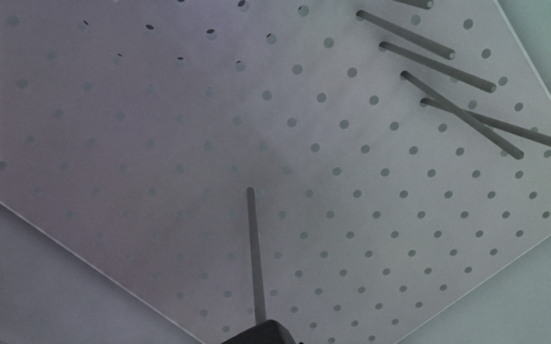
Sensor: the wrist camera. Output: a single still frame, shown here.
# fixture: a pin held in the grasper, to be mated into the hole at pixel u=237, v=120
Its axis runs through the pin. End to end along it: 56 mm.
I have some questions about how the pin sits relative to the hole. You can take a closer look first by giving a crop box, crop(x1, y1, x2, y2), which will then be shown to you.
crop(120, 70, 320, 270)
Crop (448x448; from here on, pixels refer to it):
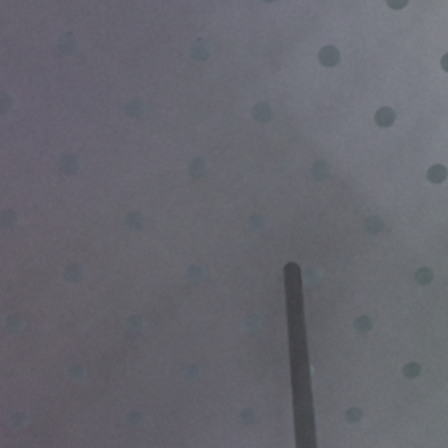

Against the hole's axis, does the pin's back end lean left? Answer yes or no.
yes

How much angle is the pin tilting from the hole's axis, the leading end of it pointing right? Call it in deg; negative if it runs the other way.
+5

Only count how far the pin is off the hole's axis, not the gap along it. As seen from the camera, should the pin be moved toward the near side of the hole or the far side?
near

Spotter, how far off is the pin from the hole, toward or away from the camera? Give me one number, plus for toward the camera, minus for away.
-8.6 mm
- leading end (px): (291, 266)
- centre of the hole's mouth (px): (262, 112)
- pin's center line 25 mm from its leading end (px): (304, 418)
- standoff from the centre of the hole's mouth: 20.6 mm
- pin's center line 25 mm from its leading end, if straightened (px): (329, 414)
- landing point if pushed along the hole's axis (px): (270, 182)
